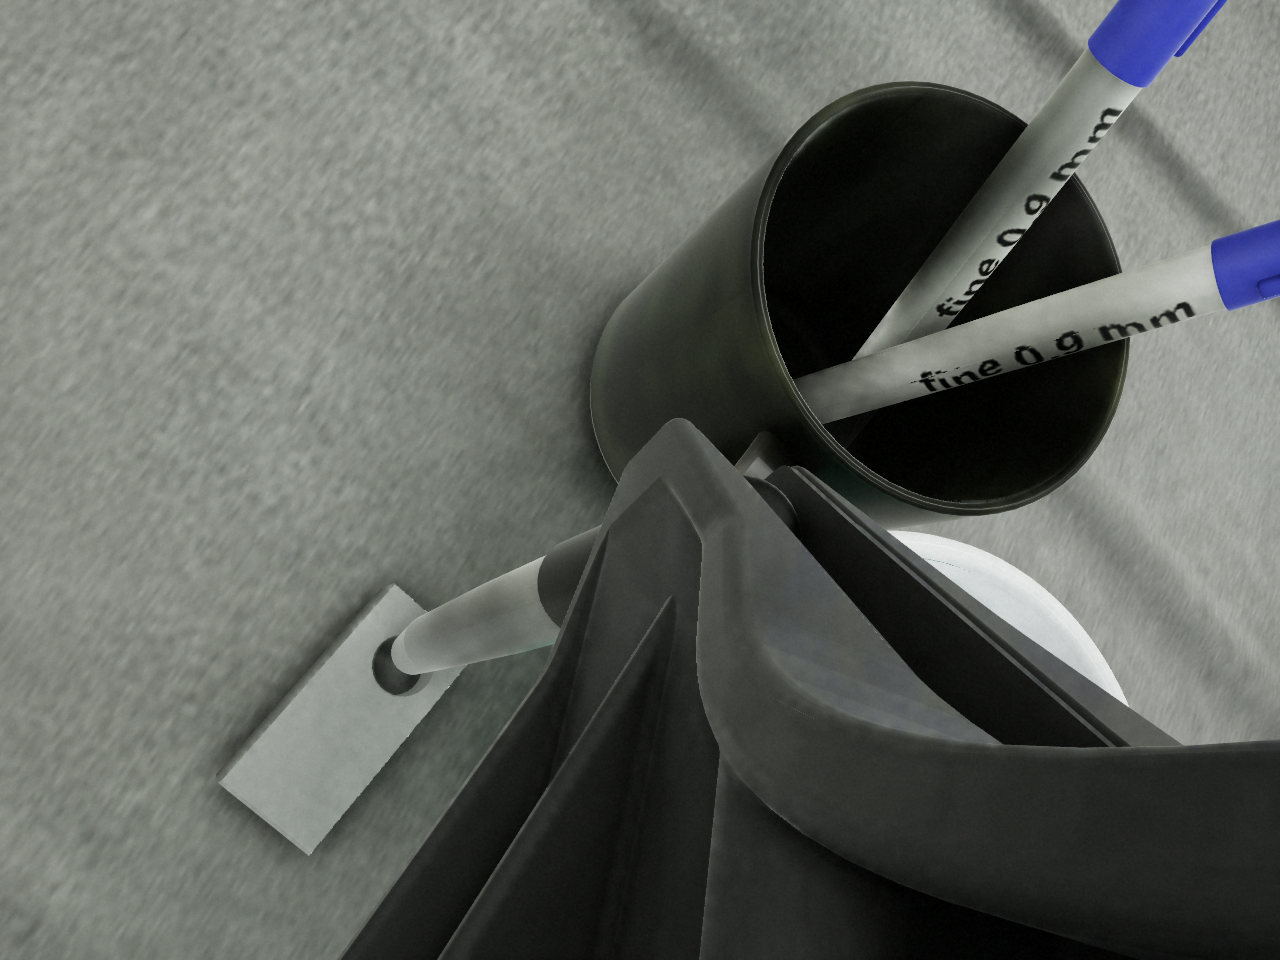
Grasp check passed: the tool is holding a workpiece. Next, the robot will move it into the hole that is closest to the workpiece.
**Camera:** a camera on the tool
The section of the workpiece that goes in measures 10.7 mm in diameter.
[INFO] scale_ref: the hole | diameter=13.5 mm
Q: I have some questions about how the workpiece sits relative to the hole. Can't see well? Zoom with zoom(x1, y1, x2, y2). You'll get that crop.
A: zoom(340, 590, 470, 720)
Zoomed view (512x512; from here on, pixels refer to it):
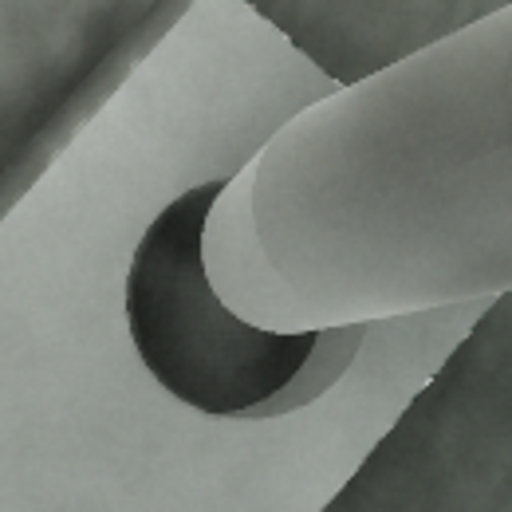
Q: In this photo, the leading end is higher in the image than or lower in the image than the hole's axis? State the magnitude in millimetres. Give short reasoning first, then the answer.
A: Leading end at [279, 251], hole at [249, 297]
Gap along the axis ≈ 2.6 mm
Pushed straight in, it lands at [271, 252]
Its miss has a component of 45.1 px toward the top of the picture
Scale that way ≈ 18.3 px/mm
Offset = 45.1 / 18.3 = 2.5 mm
=> higher, 2.5 mm
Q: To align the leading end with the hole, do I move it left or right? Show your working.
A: Leading end at [279, 251], hole at [249, 297]
Gap along the axis ≈ 2.6 mm
Pushed straight in, it lands at [271, 252]
Its miss has a component of 20.6 px right
Scale that way ≈ 18.17 px/mm
Offset = 20.6 / 18.17 = 1.1 mm
=> left
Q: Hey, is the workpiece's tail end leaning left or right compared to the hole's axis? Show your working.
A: Leading end at [279, 251]
30 mm back along its center line: [415, 179]
If it were straight, that would be at [387, 243]
The difference has a component of 26.5 px right
At about 20.29 px/mm, that's 26.5 / 20.29 = 1.3 mm
Its tail end leans asin(1.3 / 30) = 2° that way, so its leading end points left
=> right
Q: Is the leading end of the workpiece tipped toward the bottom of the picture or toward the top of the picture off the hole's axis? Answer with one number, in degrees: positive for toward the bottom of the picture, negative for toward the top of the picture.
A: 6
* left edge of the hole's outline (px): [124, 296]
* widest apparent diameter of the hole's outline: 245 px
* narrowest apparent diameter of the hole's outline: 241 px
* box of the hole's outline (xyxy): [126, 176, 369, 419]
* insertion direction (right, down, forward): [-0.36, 0.15, 0.92]
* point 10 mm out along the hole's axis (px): [281, 296]
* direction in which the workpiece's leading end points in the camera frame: [-0.40, 0.25, 0.88]
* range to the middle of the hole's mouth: 26.2 cm
